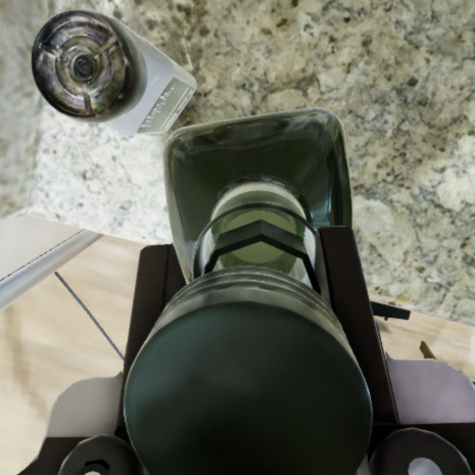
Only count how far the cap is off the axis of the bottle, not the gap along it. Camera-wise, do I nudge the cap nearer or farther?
nearer
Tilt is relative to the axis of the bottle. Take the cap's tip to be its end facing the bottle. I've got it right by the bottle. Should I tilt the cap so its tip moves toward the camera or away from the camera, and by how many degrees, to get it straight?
Tip toward the camera, 3°
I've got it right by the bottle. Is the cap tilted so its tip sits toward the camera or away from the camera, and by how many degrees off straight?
Tip away from the camera, 3°
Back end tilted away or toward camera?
toward
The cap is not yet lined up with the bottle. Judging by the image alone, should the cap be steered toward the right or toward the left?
Toward the right
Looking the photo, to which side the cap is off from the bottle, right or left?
Left
